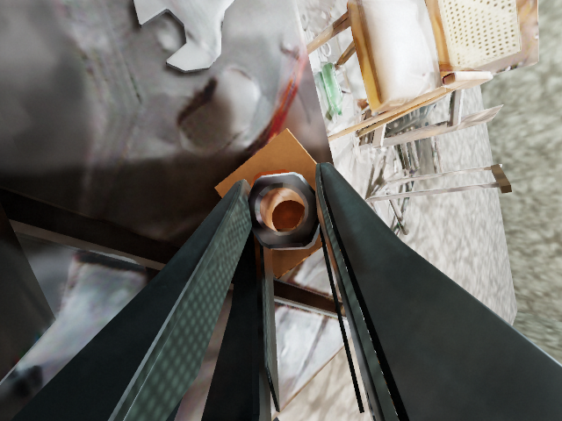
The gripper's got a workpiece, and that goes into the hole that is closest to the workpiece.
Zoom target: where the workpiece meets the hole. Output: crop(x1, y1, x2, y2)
crop(230, 140, 400, 310)
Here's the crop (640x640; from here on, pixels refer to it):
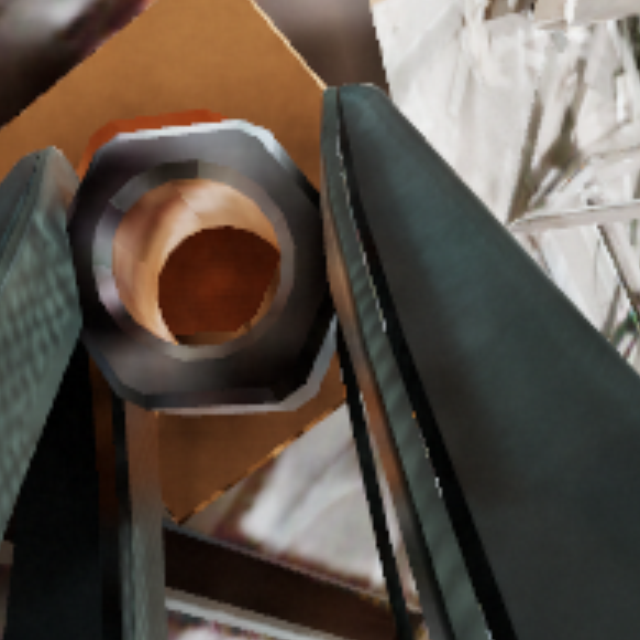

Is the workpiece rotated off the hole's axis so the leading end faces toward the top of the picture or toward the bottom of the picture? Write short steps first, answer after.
Leading end at (227, 296)
10 mm back along its center line: (206, 272)
If it were straight, that would be at (208, 288)
The difference has a component of 16.1 px toward the top of the picture
At about 12.88 px/mm, that's 16.1 / 12.88 = 1.2 mm
Its back end leans asin(1.2 / 10) = 7° that way, so its leading end points toward the bottom of the picture
So: down

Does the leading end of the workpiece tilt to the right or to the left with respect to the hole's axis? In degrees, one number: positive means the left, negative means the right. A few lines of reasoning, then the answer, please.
Leading end at (227, 296)
10 mm back along its center line: (206, 272)
If it were straight, that would be at (208, 288)
The difference has a component of 2.0 px to the left
At about 12.65 px/mm, that's 2.0 / 12.65 = 0.2 mm
Its back end leans asin(0.2 / 10) = 1° that way, so its leading end points to the right
So: -1

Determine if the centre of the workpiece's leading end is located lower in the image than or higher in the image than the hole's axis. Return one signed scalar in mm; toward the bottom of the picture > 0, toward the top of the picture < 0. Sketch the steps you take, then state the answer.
Leading end at (227, 296), hole at (171, 222)
Gap along the axis ≈ 7.3 mm
Pushed straight in, it lands at (238, 300)
Its miss has a component of 79.3 px toward the bottom of the picture
Scale that way ≈ 9.91 px/mm
Offset = 79.3 / 9.91 = 8.0 mm
So: 8.0

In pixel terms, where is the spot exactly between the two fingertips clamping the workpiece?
(197, 186)

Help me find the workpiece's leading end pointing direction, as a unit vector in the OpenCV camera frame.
[0.21, 0.22, 0.95]

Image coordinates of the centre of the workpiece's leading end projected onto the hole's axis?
(153, 210)
